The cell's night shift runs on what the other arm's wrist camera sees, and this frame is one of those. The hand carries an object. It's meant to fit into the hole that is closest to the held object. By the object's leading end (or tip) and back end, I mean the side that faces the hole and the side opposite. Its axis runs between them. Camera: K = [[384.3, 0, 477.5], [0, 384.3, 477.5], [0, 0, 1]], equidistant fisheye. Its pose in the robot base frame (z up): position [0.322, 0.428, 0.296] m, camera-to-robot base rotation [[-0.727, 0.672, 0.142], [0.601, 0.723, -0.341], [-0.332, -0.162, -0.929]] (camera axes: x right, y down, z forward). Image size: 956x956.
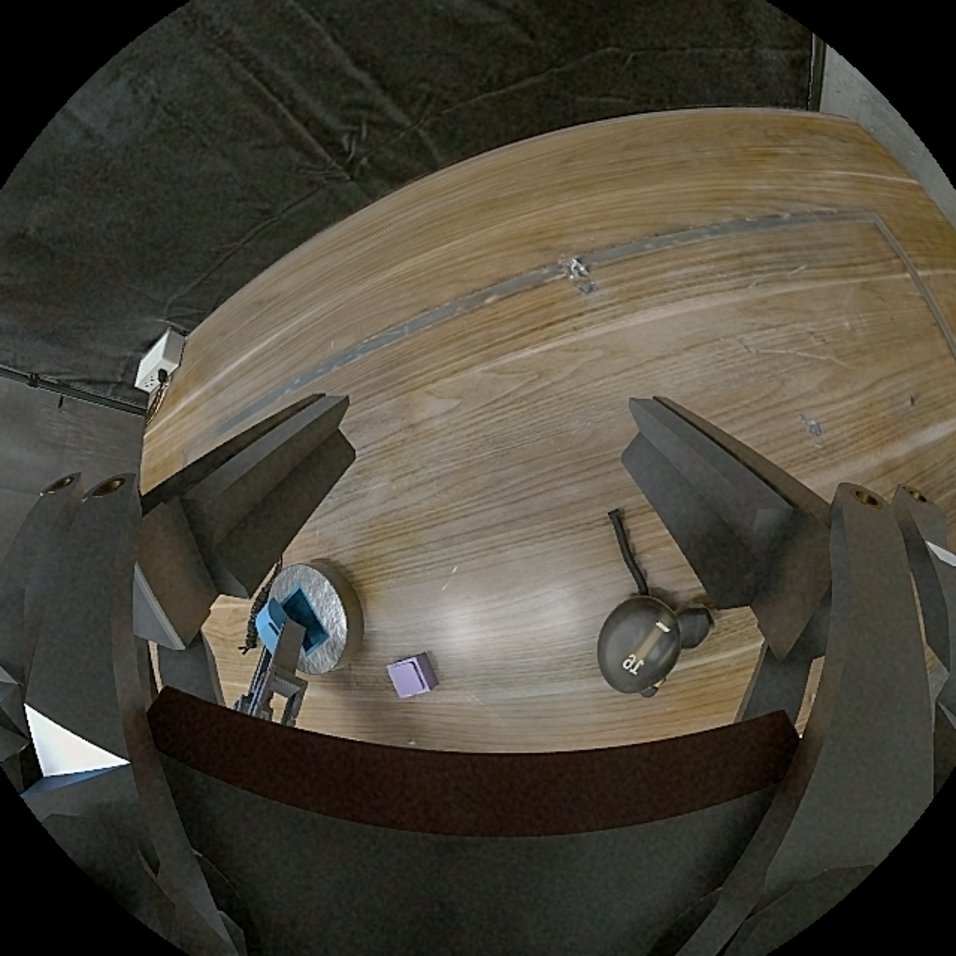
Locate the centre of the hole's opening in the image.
(302, 620)
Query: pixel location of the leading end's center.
(281, 623)
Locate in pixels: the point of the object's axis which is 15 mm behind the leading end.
(271, 629)
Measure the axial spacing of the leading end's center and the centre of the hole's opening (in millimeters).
12.7 mm
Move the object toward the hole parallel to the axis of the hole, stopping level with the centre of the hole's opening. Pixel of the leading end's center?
(291, 622)
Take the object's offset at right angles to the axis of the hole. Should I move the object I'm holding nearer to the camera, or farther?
I should move it nearer.
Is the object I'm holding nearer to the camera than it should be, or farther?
It's farther than it should be.
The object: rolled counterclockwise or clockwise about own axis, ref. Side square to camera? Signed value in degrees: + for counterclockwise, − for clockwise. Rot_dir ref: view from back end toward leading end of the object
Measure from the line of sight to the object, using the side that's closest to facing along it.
8.8
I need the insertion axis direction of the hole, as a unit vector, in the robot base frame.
[0.00, 0.00, -1.00]
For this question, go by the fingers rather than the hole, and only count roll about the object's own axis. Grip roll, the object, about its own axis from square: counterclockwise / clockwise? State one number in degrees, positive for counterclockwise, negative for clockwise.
-1.7
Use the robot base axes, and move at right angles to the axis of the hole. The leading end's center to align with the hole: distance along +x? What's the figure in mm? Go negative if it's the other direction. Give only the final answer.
-16.3
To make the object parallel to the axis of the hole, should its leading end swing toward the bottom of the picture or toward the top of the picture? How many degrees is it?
down, 15.6 degrees
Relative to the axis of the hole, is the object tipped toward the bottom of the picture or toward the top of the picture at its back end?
down
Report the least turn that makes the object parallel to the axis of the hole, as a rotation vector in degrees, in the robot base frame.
[14, -8, 0]
